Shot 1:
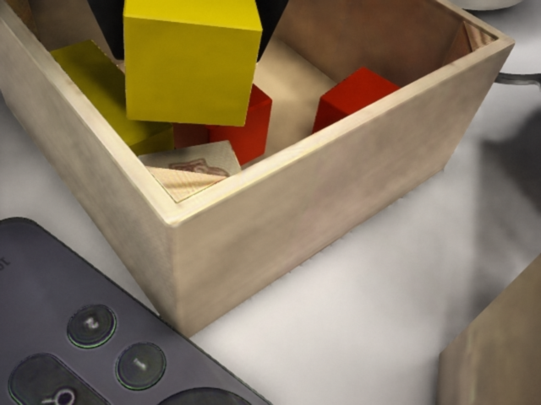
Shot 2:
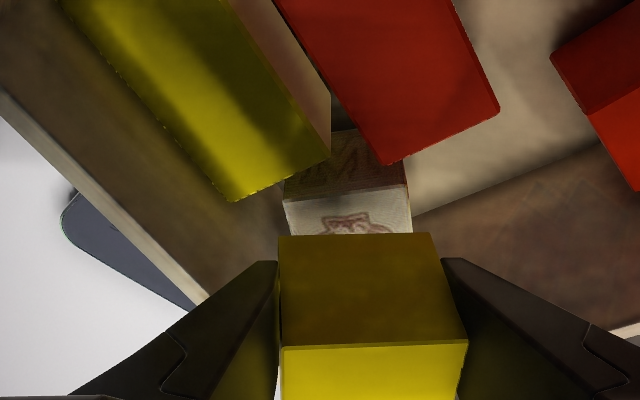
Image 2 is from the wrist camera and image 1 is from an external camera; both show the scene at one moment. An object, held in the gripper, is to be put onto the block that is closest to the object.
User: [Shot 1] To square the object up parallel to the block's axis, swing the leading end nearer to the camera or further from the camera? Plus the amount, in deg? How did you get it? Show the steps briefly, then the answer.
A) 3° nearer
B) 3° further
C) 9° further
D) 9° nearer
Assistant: Leading end at (185, 90)
20 mm back along its center line: (190, 20)
If it were straight, that would be at (183, 22)
The difference has a component of 2.9 px further from the camera
At about 2.34 px/mm, that's 2.9 / 2.34 = 1.2 mm
Its back end leans asin(1.2 / 20) = 3° that way, so its leading end points nearer to the camera
Answer: B
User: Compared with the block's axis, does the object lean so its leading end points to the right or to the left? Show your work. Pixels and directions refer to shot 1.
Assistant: Leading end at (185, 90)
20 mm back along its center line: (190, 20)
If it were straight, that would be at (183, 22)
The difference has a component of 7.7 px to the right
At about 4.28 px/mm, that's 7.7 / 4.28 = 1.8 mm
Its back end leans asin(1.8 / 20) = 5° that way, so its leading end points to the left
Answer: left
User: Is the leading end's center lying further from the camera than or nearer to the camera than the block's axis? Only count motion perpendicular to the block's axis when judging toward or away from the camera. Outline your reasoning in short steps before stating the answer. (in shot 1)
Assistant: Shot 1: leading end at (185, 90), block at (195, 179)
Shot 2: leading end at (350, 288), block at (352, 239)
Let g be the gap along the axis, d the offset away from shot 1's camera, and s the offset to the right in shot 1
s ≈ -2.1 mm
In shot 1 it looks 24.1 mm out along the axis: 0.66 g + 0.75 d + 0.01 s = 24.1
In shot 2 it looks 9.9 mm out along the axis: 0.68 g - 0.73 d + 0.08 s = 9.9
Solving: g = 25.4 mm, d = 9.8 mm
Answer: further
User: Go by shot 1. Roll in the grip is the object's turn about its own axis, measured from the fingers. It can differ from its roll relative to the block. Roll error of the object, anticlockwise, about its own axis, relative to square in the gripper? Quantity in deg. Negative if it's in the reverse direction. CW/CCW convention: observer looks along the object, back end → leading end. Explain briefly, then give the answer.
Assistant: Across its leading end, its midline runs from (129, 85) to (239, 94)
Square in the fingers, that would run from (129, 86) to (238, 92)
So it's rolled about 2° clockwise
Answer: -2
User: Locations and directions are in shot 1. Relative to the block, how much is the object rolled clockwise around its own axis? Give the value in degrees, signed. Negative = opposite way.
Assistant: +12
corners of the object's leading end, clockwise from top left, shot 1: (132, 55), (234, 64), (244, 127), (126, 120)
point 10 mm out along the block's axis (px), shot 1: (195, 156)
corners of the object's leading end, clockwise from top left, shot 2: (277, 234), (430, 230), (411, 334), (278, 340)
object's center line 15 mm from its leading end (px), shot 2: (359, 346)
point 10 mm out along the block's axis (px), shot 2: (353, 268)
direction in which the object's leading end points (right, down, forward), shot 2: [-0.08, -0.58, 0.81]
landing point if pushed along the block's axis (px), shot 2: (347, 207)
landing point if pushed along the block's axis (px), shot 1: (188, 155)
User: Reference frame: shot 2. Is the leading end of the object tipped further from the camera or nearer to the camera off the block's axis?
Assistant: further
